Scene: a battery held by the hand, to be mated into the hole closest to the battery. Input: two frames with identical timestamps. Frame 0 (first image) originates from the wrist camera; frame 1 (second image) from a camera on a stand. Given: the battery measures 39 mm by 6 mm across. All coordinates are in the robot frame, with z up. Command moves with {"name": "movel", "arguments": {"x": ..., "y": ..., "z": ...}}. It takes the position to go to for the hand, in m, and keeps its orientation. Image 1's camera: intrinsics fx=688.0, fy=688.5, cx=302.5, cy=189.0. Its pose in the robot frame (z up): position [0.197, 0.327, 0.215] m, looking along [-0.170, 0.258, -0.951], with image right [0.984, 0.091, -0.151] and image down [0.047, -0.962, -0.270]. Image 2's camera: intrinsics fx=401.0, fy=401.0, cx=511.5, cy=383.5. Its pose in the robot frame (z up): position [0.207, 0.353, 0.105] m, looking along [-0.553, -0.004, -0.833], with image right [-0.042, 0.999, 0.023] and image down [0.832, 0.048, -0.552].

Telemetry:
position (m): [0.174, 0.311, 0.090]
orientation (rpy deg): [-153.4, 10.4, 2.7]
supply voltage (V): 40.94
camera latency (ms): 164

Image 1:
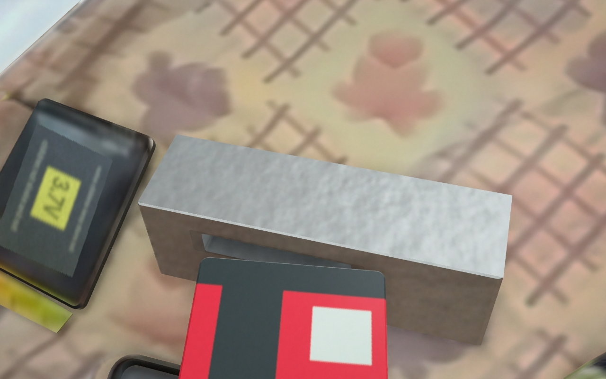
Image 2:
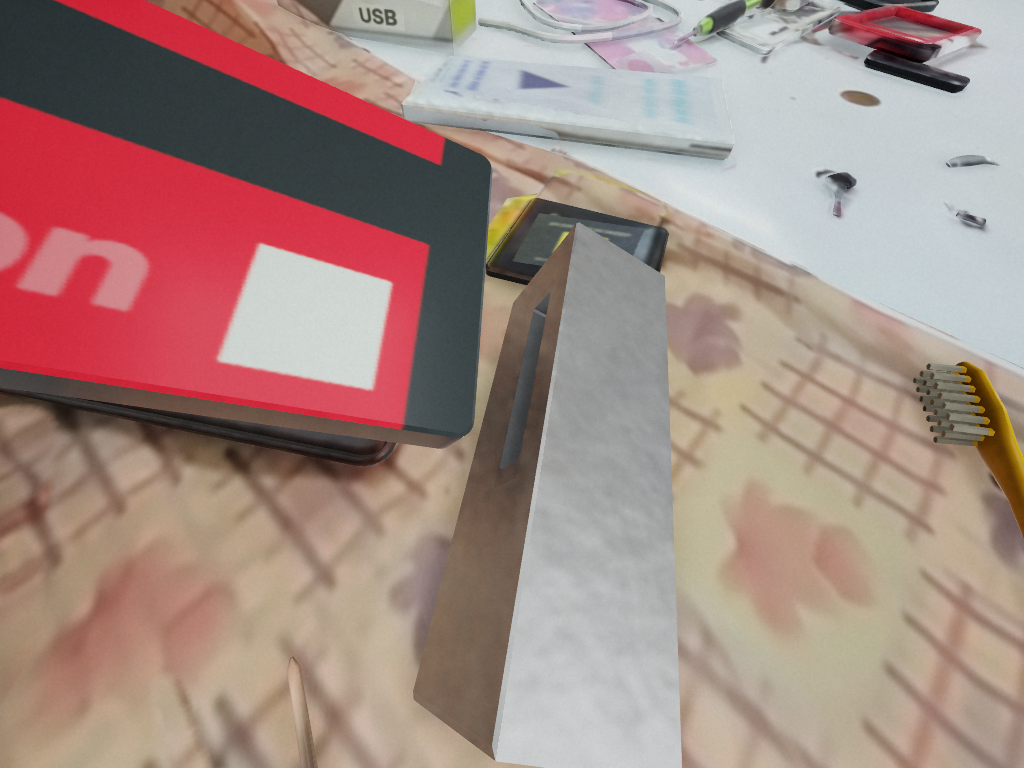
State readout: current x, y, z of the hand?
[0.174, 0.311, 0.090]
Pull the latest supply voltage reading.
40.94 V
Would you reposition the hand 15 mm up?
{"name": "movel", "arguments": {"x": 0.174, "y": 0.311, "z": 0.105}}
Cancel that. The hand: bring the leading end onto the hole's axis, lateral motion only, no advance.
{"name": "movel", "arguments": {"x": 0.161, "y": 0.301, "z": 0.067}}
